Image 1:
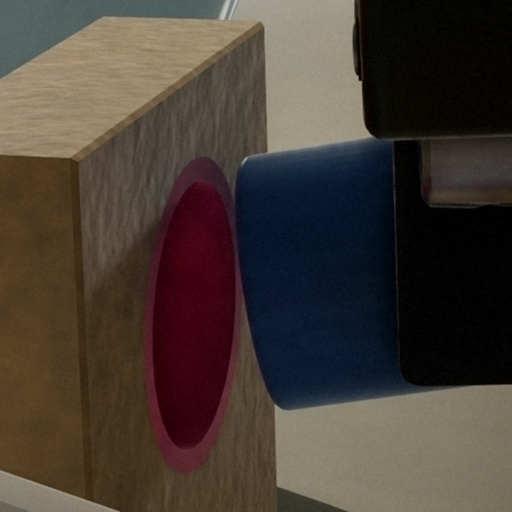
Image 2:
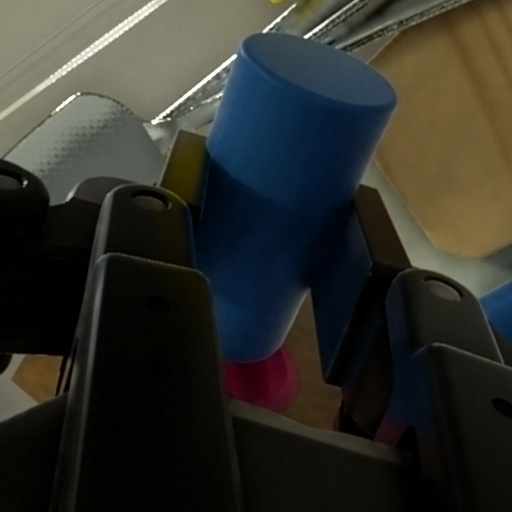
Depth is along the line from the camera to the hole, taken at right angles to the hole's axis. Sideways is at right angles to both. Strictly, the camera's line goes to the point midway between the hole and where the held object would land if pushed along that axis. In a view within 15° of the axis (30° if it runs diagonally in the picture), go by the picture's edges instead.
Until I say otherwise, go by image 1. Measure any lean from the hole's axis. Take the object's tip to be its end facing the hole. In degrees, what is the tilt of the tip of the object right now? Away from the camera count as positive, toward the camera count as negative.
-7°
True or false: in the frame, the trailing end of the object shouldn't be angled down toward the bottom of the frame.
False
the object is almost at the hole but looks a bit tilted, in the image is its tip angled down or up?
its tip is angled down.
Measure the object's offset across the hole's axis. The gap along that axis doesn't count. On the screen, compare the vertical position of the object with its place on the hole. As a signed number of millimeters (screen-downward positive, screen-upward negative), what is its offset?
-3.9 mm
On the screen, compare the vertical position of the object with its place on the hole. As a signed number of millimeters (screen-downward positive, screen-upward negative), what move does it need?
+3.9 mm
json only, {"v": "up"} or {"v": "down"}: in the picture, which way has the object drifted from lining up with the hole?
{"v": "up"}
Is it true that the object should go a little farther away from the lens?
No
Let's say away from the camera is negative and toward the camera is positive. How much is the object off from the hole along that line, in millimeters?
-4.1 mm
